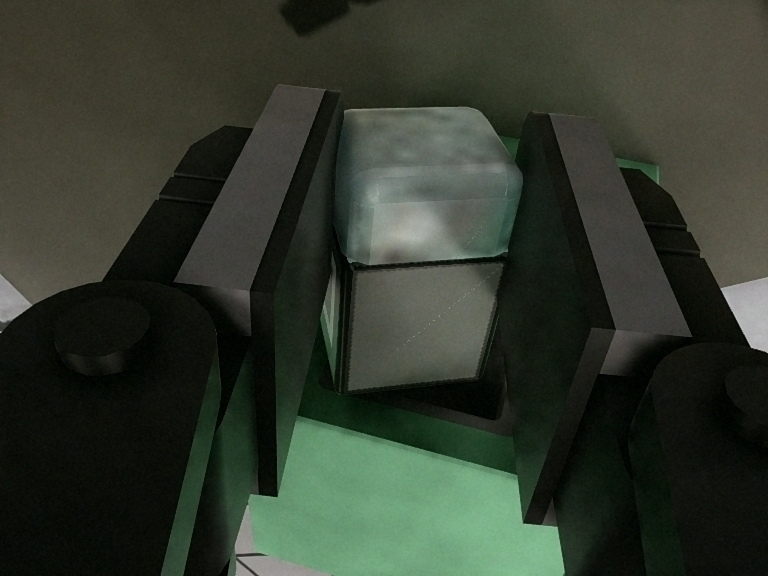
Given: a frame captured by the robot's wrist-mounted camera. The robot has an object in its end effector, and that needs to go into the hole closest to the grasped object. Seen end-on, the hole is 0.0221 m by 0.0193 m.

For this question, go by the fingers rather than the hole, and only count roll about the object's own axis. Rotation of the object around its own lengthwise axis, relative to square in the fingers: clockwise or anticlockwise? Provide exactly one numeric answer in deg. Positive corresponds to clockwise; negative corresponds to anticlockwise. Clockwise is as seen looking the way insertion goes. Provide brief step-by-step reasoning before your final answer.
Across its leading end, its midline runs from (325, 351) to (465, 338)
Square in the fingers, that would run from (325, 336) to (468, 352)
So it's rolled about 16° anticlockwise
Final answer: -16

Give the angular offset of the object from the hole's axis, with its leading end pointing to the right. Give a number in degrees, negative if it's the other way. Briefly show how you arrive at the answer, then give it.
Leading end at (396, 344)
30 mm back along its center line: (423, 154)
If it were straight, that would be at (416, 156)
The difference has a component of 7.0 px to the right
At about 9.16 px/mm, that's 7.0 / 9.16 = 0.8 mm
Its back end leans asin(0.8 / 30) = 2° that way, so its leading end points to the left
Final answer: -2

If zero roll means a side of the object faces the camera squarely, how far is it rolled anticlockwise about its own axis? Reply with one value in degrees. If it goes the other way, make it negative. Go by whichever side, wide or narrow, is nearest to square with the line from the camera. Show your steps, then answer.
Across its leading end, its midline runs from (325, 351) to (465, 338)
Square to the camera, that would run from (325, 334) to (468, 355)
So it's rolled about 19° anticlockwise
Final answer: 19

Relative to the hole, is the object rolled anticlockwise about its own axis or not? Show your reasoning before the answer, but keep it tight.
Across its leading end, its midline runs from (325, 351) to (465, 338)
Matched to the hole, that would run from (328, 326) to (467, 363)
So it's rolled about 28° anticlockwise
Final answer: yes

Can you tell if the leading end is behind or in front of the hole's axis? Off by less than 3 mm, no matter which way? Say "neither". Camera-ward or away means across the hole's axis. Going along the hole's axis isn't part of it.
neither

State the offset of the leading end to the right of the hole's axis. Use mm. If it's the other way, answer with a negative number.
-5.1

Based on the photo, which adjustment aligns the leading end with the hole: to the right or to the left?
right

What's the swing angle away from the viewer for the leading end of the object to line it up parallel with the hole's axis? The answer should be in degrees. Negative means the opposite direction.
1

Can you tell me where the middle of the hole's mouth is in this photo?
(433, 349)

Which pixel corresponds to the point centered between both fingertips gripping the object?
(424, 211)

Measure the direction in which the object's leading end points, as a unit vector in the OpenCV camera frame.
[-0.09, 0.75, 0.66]

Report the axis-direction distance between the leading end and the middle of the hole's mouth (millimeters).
1.9

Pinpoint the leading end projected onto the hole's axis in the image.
(434, 339)

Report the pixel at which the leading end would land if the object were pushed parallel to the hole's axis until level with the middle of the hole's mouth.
(395, 354)
